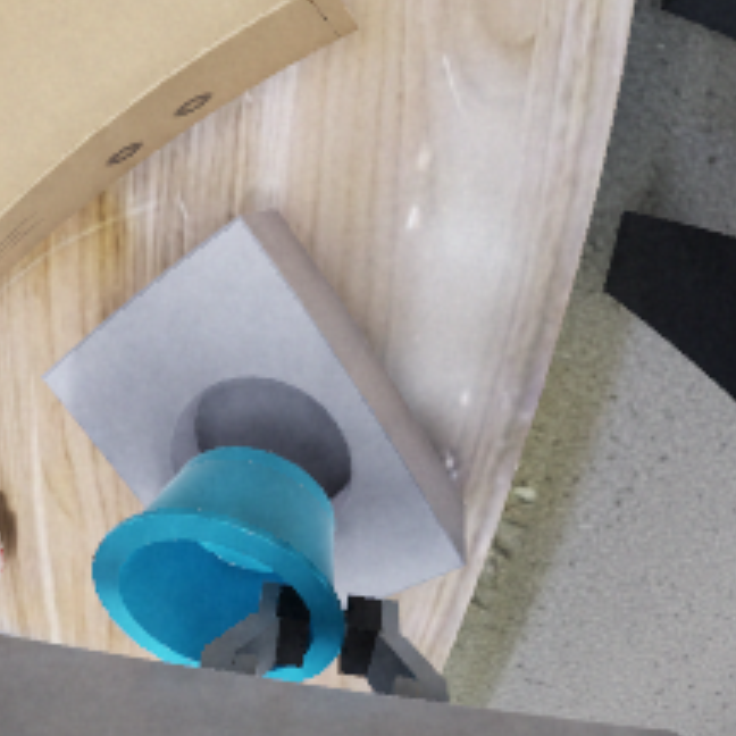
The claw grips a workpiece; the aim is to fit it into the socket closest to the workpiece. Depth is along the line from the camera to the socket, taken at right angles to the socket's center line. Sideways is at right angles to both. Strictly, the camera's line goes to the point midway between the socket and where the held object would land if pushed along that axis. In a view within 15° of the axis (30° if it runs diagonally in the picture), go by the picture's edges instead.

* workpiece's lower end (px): (252, 513)
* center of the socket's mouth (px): (258, 465)
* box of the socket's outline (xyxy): [170, 376, 351, 545]
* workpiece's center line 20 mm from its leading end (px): (235, 557)
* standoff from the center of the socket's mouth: 19.5 mm

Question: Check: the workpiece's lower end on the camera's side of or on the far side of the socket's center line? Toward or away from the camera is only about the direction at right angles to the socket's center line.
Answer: far side

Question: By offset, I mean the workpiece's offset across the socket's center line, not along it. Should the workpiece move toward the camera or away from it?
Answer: toward

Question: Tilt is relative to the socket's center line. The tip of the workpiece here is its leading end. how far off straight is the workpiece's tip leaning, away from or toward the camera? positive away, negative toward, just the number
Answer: -12°

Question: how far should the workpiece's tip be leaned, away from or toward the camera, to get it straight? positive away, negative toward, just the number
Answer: +12°
